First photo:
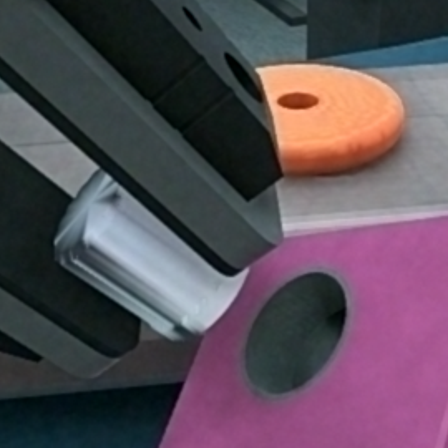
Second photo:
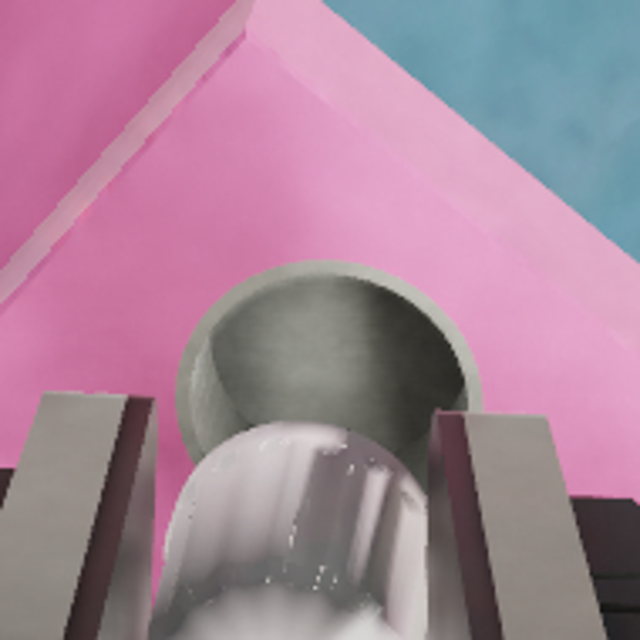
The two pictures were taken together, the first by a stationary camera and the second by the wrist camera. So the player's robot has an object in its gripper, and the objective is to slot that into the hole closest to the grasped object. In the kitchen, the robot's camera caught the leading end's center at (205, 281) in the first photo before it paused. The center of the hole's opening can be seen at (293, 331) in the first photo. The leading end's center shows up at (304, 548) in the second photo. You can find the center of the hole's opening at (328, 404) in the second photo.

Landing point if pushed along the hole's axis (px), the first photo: (294, 339)
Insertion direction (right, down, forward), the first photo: [0.69, 0.47, 0.55]
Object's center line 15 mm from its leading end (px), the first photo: (110, 217)

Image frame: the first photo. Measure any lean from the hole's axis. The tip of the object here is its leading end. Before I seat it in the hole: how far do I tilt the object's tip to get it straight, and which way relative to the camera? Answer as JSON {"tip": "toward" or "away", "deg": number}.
{"tip": "away", "deg": 3}

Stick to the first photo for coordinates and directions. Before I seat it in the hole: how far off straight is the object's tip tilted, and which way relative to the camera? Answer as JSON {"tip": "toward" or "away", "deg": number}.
{"tip": "toward", "deg": 3}
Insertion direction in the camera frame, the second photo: [0.09, -0.25, 0.97]
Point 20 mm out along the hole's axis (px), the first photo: (189, 263)
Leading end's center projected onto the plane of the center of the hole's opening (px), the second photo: (327, 425)
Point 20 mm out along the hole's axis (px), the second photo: (301, 546)
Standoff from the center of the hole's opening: 17.3 mm

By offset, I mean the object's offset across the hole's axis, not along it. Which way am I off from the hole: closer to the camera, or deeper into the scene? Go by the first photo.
Closer to the camera.

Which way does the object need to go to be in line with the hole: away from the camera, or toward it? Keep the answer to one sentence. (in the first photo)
It needs to go away from the camera.
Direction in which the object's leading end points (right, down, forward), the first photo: [0.70, 0.50, 0.51]

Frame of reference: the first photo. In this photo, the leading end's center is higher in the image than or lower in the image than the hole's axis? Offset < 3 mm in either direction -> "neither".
neither

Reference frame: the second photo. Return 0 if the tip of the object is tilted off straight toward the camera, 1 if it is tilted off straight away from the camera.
1

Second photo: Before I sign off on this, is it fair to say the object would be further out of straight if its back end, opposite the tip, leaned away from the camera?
No
